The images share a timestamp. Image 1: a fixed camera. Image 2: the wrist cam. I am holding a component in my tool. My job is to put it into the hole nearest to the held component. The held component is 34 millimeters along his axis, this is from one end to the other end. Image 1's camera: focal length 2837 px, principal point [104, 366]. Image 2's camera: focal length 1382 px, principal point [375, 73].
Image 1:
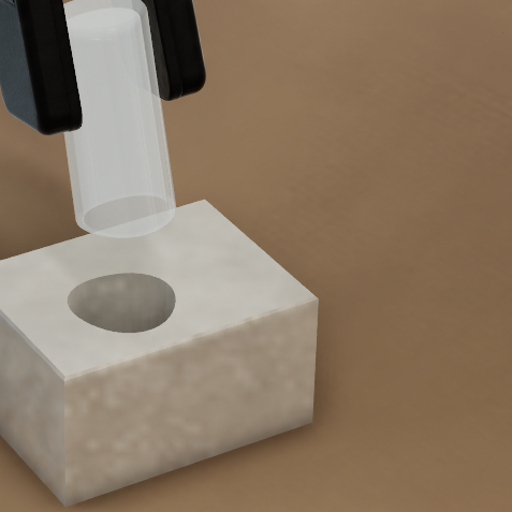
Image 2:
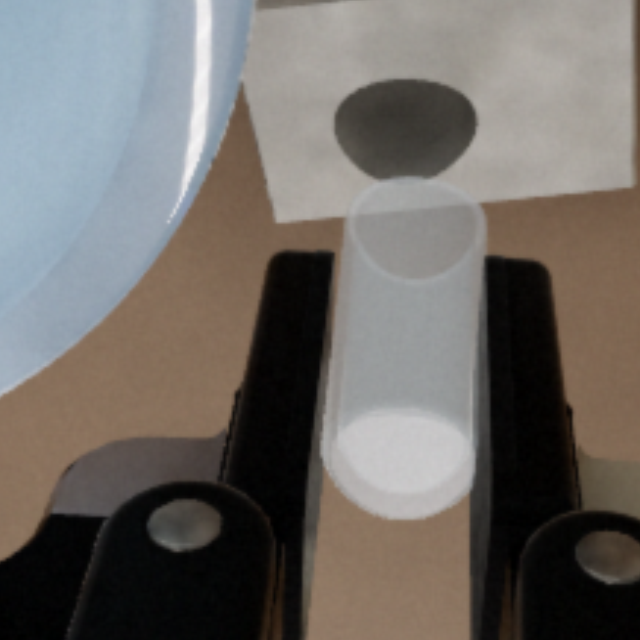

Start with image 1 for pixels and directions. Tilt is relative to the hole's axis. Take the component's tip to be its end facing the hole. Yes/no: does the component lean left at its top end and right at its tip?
yes

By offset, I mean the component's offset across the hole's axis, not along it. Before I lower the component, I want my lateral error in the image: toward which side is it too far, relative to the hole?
The right.

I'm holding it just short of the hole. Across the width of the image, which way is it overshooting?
To the right.

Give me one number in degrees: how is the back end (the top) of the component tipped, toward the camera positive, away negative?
-6°
